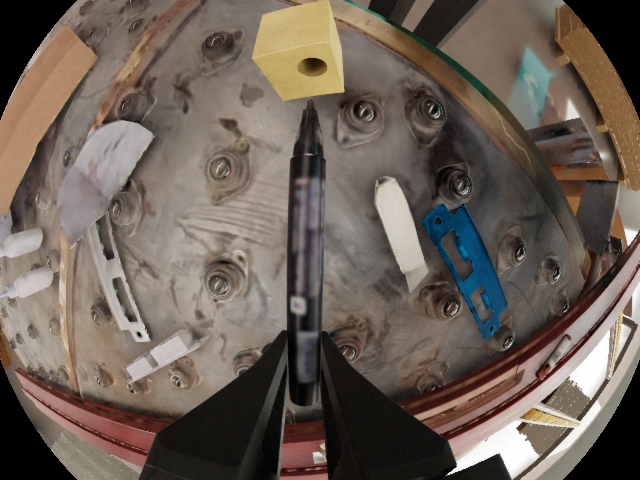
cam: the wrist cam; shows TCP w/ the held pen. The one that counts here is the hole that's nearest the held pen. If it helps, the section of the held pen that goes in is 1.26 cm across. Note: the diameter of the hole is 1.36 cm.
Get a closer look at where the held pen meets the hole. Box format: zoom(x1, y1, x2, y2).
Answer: zoom(210, 20, 390, 200)
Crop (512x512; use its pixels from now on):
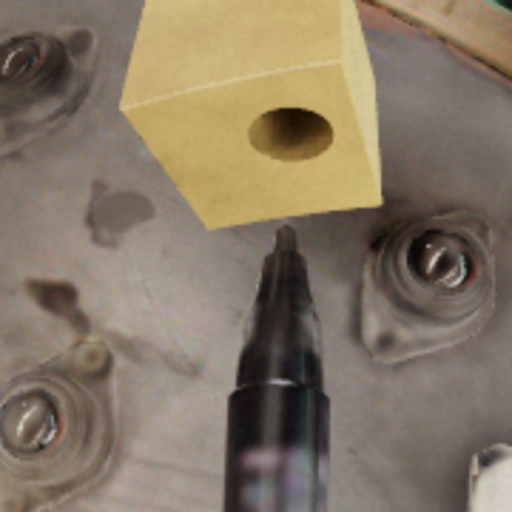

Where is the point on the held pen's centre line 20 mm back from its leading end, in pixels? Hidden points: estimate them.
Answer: (281, 335)

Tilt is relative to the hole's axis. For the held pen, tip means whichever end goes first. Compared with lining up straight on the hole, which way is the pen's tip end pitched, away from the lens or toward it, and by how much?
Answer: Toward the lens, 3°

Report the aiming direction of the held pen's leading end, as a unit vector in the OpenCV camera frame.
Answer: [0.02, -1.00, -0.02]

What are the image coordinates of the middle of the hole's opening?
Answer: (290, 135)

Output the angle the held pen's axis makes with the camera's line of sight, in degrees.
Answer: 57

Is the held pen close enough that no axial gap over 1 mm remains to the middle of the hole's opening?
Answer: no

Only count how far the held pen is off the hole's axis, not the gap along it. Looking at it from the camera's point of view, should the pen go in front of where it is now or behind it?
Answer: front

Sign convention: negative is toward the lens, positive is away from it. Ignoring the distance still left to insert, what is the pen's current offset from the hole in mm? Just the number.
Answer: 7.3

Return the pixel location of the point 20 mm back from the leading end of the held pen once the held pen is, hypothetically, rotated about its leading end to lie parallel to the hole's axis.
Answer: (283, 332)

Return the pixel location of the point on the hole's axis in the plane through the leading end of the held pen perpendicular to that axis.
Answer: (289, 199)

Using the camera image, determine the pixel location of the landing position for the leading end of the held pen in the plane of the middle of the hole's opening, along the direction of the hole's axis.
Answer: (288, 163)

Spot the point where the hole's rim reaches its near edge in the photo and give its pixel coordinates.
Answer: (291, 107)

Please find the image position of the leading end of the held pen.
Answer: (286, 226)
